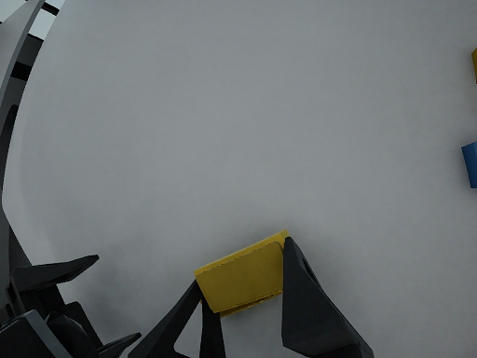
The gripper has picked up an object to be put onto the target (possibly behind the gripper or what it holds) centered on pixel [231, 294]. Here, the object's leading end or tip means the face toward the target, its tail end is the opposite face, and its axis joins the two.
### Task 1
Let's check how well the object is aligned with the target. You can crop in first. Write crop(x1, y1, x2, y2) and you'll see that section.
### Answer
crop(140, 138, 360, 358)
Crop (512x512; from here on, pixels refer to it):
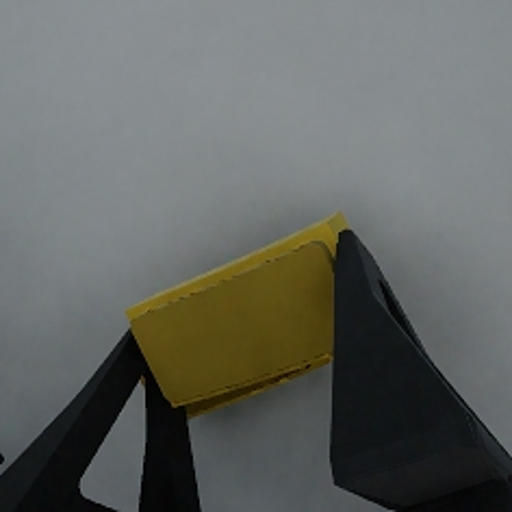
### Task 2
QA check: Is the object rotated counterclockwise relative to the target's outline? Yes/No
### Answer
No
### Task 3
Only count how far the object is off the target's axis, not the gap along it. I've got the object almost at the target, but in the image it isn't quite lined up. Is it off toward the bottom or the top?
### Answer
top
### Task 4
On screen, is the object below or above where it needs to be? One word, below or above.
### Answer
above
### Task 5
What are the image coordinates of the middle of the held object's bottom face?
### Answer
x=266, y=305
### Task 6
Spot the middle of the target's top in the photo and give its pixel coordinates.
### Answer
x=214, y=363
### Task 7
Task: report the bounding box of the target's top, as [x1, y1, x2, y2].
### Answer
[125, 287, 317, 425]
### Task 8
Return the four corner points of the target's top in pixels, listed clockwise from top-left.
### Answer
x=125, y=356, x=272, y=287, x=317, y=365, x=164, y=425
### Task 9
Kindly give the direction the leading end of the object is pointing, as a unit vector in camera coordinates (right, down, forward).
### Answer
[0.36, 0.05, 0.93]
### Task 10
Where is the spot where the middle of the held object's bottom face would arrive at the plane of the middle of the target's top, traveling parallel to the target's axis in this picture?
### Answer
x=268, y=302
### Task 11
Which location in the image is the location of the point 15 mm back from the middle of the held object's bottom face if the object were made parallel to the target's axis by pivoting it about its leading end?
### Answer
x=248, y=321
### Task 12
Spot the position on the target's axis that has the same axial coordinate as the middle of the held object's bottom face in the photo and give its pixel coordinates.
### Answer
x=211, y=366
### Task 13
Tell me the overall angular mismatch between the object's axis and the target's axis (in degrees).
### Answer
1°
